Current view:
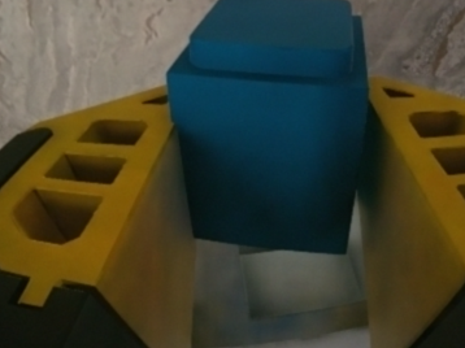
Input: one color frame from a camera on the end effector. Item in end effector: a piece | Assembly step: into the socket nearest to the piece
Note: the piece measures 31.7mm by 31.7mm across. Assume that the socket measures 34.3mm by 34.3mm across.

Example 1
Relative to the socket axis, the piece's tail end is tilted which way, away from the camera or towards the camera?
away
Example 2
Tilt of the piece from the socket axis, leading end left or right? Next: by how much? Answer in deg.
0.3° right
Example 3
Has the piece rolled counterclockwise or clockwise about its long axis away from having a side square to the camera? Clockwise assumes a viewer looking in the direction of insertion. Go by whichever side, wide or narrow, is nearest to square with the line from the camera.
clockwise
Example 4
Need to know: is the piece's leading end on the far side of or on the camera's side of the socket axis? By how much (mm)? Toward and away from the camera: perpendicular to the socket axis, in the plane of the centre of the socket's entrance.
0.4 mm to the far side
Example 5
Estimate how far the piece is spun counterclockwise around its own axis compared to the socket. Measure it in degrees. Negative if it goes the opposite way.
-17.1
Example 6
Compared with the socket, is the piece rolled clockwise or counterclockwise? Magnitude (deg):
17.1° clockwise
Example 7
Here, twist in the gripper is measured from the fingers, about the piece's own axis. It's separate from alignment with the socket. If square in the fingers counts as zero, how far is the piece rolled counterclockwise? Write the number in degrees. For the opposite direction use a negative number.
-8.4
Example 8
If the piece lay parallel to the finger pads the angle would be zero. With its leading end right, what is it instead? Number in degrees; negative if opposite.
-0.8
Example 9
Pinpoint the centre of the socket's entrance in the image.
[307, 251]
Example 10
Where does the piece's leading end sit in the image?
[276, 196]
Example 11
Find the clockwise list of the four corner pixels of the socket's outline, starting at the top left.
[233, 208], [353, 192], [390, 294], [248, 319]
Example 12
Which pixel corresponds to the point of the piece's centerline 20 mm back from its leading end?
[276, 124]
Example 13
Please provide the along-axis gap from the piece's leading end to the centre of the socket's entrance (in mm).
22.4
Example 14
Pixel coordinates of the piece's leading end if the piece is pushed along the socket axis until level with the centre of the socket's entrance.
[275, 248]
